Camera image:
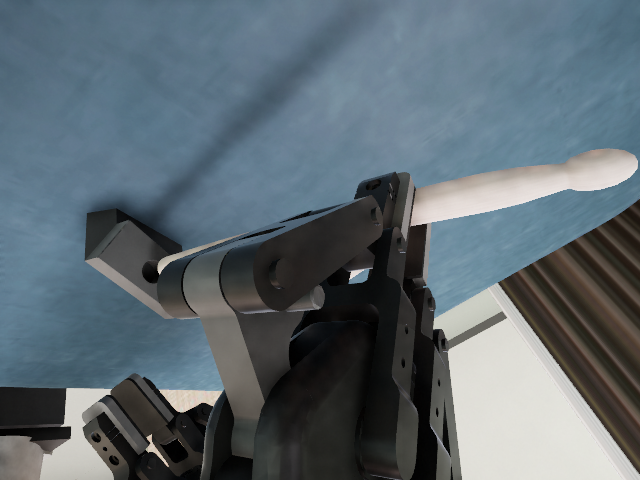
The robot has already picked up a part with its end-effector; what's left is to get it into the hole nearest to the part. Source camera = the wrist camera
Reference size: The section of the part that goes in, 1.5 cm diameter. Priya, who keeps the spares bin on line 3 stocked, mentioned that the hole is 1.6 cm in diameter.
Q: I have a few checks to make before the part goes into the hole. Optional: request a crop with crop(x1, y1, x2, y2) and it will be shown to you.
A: crop(110, 210, 210, 310)
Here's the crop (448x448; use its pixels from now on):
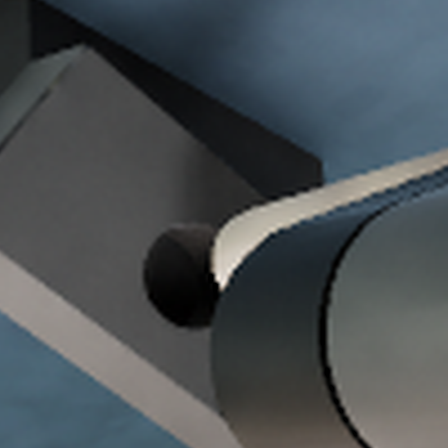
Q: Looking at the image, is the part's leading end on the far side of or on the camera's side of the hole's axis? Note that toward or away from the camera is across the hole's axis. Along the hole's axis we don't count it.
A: Far side
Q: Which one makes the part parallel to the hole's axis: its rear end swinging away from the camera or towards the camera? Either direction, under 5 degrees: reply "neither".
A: neither
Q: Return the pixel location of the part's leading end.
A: (250,262)
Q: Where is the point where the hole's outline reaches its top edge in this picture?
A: (184,223)
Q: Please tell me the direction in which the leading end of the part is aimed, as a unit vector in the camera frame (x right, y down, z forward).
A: [-0.83, 0.19, 0.52]
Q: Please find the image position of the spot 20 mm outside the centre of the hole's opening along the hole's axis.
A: (275,260)
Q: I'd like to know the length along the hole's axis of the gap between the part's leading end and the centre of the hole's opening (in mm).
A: 9.0 mm
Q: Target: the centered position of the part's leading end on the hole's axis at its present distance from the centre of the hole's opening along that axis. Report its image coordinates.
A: (230,269)
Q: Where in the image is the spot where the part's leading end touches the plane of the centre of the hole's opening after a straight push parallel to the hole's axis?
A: (214,269)
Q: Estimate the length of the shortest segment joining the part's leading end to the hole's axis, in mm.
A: 3.3 mm
